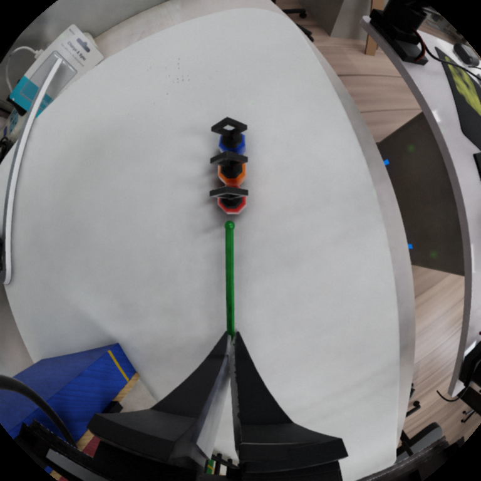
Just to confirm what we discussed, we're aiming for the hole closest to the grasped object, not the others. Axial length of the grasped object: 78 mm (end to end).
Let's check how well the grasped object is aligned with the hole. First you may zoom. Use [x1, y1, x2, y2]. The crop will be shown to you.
[130, 120, 280, 270]
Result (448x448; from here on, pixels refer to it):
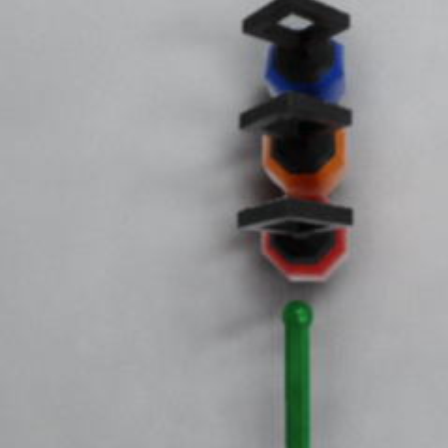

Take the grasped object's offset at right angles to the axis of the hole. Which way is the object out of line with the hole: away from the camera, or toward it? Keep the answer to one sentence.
It is out of line away from the camera.

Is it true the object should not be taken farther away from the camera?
Yes

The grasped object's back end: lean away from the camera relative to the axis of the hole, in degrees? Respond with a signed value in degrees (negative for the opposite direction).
-3

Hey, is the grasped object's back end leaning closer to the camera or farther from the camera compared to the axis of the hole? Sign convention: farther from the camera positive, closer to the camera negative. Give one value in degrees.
-3
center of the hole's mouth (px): (295, 126)
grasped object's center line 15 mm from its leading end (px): (297, 390)
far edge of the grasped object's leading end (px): (297, 301)
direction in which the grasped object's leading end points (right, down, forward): [-0.01, -1.00, 0.02]
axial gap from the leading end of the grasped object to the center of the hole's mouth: 28.9 mm
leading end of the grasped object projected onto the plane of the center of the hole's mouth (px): (297, 132)
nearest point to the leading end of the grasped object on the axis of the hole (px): (294, 298)
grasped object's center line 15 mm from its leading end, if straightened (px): (297, 390)
